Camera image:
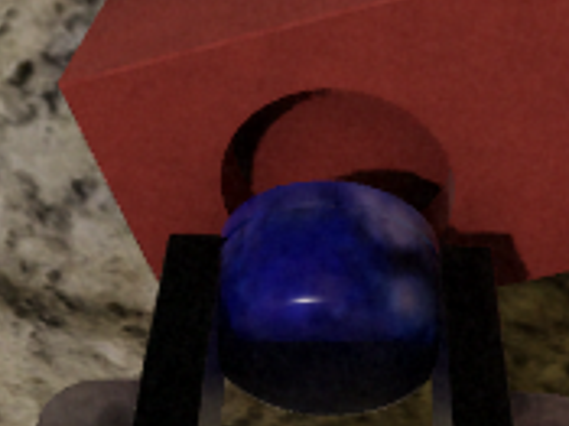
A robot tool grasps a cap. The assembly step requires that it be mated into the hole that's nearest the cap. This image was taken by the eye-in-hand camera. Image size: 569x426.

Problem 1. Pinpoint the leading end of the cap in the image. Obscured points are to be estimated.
(328, 253)
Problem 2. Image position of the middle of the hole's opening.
(336, 190)
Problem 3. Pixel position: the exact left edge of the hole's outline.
(219, 173)
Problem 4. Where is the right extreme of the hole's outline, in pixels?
(453, 206)
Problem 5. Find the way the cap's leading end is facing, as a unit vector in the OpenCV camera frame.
[-0.06, -0.65, 0.76]
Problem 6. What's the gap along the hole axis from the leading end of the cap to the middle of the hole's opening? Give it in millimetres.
10.1 mm
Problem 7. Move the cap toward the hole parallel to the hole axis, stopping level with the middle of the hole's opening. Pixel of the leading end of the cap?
(334, 210)
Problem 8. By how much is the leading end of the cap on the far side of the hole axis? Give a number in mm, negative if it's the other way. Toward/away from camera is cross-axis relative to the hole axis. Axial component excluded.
3.6
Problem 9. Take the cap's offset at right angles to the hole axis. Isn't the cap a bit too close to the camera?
No
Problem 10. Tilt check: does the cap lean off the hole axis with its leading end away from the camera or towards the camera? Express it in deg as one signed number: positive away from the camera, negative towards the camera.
-13
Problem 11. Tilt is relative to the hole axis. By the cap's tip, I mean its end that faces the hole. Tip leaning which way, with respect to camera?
Toward the camera.
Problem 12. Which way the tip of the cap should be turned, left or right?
It should be turned to the right.
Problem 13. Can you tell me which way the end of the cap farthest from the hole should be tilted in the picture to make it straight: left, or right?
Left
